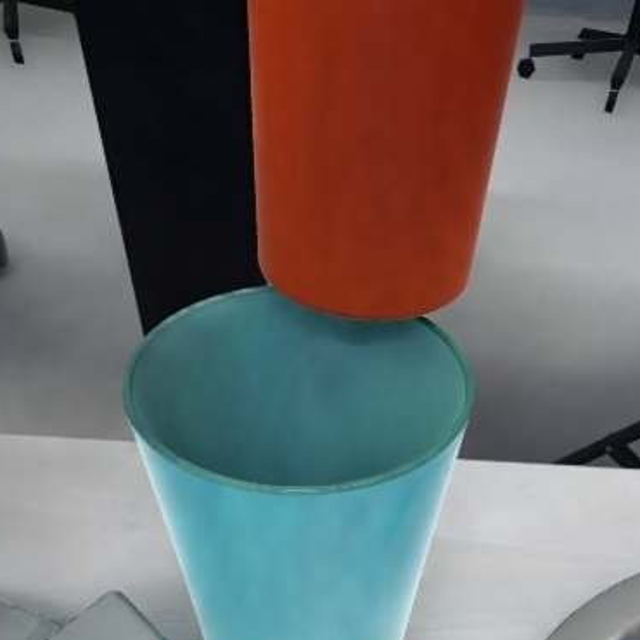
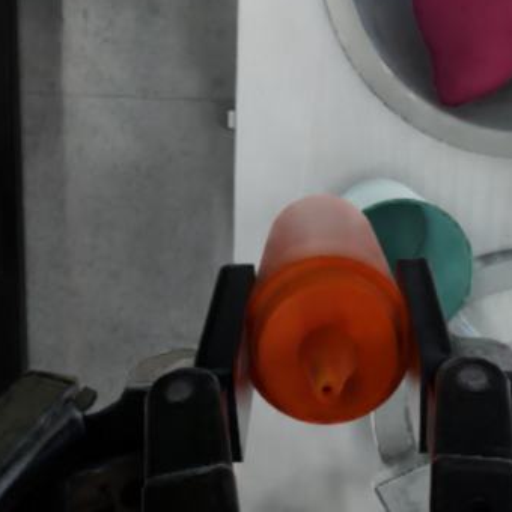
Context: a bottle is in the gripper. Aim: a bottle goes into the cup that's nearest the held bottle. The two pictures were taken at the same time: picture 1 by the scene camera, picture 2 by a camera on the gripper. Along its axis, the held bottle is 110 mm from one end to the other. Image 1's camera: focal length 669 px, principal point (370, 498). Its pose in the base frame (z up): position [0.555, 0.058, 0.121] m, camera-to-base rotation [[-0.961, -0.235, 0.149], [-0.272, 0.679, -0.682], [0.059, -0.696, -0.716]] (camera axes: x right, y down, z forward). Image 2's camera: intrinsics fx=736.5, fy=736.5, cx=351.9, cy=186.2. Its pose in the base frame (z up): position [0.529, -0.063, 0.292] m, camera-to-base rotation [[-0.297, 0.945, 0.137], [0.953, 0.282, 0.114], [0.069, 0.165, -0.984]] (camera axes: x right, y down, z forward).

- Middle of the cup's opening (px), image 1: (302, 369)
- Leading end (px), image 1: (364, 269)
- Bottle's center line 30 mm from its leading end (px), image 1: (381, 51)
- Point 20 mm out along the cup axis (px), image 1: (300, 224)
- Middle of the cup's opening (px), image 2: (401, 271)
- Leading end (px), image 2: (321, 247)
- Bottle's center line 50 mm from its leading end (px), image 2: (324, 293)
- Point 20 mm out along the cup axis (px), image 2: (410, 290)
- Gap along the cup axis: 1.9 mm
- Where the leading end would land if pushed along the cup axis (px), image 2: (321, 245)
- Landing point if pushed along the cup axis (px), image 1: (363, 280)
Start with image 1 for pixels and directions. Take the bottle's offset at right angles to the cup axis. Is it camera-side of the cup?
No.
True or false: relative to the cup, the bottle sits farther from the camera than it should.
True
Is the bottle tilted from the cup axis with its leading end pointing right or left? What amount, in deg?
Left, 1 degree
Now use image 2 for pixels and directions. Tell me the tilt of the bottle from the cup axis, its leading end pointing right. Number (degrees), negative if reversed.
0
